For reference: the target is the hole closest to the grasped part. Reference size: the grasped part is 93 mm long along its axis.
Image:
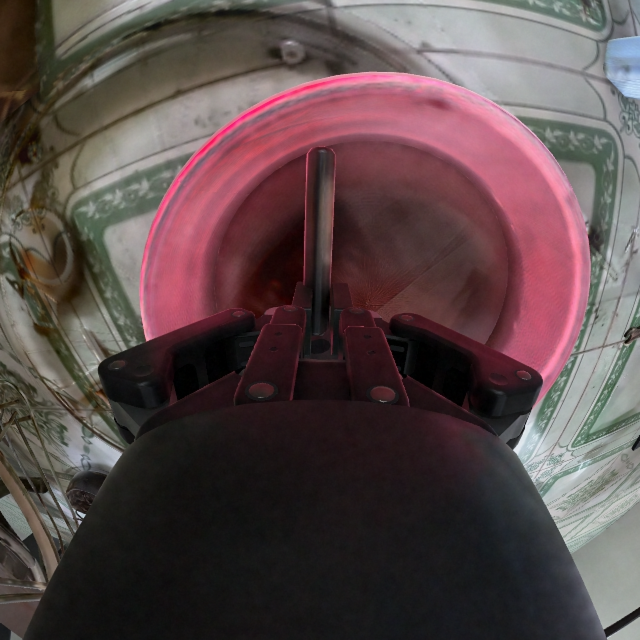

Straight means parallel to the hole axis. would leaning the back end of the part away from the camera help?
no

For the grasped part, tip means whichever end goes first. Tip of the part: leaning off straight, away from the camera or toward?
Toward

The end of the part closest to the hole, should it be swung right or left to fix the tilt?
It should be swung right.

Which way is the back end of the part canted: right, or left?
It's canted right.

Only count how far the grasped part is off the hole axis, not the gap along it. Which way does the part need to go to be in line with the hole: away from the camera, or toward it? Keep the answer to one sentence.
It needs to go away from the camera.

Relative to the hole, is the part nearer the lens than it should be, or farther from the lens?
Nearer
